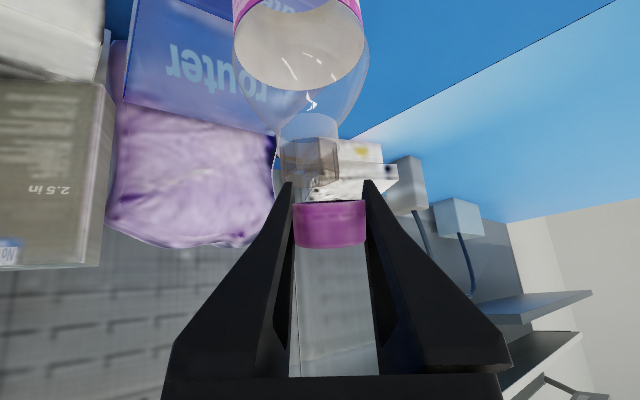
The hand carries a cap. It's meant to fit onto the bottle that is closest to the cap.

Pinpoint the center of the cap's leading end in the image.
(328, 201)
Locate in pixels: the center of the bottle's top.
(310, 178)
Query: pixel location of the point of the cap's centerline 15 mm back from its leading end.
(330, 238)
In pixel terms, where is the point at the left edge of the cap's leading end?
(291, 203)
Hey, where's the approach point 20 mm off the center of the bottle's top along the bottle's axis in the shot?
(315, 226)
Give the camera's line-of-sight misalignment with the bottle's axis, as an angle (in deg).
70°
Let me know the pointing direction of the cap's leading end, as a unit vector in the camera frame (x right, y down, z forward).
[-0.06, -1.00, -0.03]
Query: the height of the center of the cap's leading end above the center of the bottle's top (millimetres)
9.4 mm
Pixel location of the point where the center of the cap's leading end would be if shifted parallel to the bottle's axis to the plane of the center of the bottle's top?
(326, 180)
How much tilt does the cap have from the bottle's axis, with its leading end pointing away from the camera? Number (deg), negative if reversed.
-18
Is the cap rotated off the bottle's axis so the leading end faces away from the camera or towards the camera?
Towards
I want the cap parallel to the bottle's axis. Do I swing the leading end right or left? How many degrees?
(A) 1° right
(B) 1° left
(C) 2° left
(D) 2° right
C
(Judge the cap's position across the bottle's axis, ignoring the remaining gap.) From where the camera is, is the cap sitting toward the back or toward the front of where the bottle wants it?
back
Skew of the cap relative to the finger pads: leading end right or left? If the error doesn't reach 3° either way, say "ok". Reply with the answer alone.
ok
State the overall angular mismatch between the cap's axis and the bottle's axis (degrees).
18°
